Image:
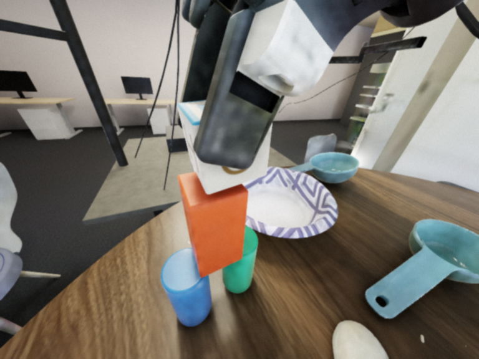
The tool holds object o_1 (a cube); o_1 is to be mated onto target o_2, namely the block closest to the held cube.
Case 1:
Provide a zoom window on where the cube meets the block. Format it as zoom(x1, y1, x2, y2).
zoom(110, 100, 300, 290)
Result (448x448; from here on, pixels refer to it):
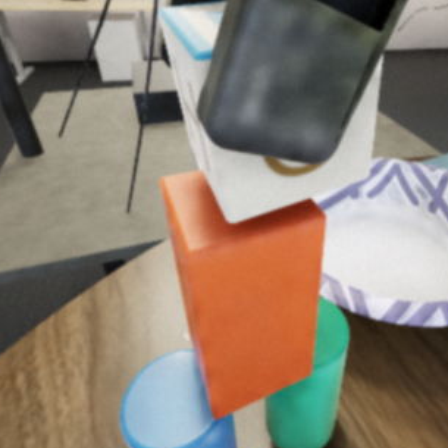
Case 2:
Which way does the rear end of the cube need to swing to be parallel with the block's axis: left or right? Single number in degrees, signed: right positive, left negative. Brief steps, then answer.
Leading end at (275, 162)
10 mm back along its center line: (271, 122)
If it were straight, that would be at (274, 120)
The difference has a component of 3.6 px left
At about 4.87 px/mm, that's 3.6 / 4.87 = 0.7 mm
Its rear end leans asin(0.7 / 10) = 4° that way, so its leading end points right
Final answer: +4
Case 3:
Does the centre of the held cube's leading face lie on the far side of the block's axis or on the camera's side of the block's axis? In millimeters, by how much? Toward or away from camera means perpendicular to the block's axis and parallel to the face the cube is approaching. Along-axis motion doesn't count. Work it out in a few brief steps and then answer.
Leading end at (275, 162), block at (238, 194)
Gap along the axis ≈ 6.2 mm
Pushed straight on, it lands at (275, 186)
Its miss has a component of 6.8 px away from the camera
Scale that way ≈ 2.41 px/mm
Offset = 6.8 / 2.41 = 2.8 mm
Final answer: far side, 2.8 mm
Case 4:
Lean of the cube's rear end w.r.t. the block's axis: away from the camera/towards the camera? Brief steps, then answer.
If it were straight, the cube would be seen about 61° from end-on
It's seen about 56° from end-on
Its rear end leans 61 - 56 = 5° towards the camera, so its leading end points away from the camera
Final answer: towards
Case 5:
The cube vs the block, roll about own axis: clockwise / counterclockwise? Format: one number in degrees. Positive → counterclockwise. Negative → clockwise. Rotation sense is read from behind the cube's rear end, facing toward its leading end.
-1
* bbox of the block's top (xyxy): [156, 153, 330, 256]
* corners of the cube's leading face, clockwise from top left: (190, 147), (305, 118), (371, 180), (228, 228)
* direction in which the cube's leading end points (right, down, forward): [0.02, 0.78, 0.62]
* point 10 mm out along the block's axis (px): (235, 153)
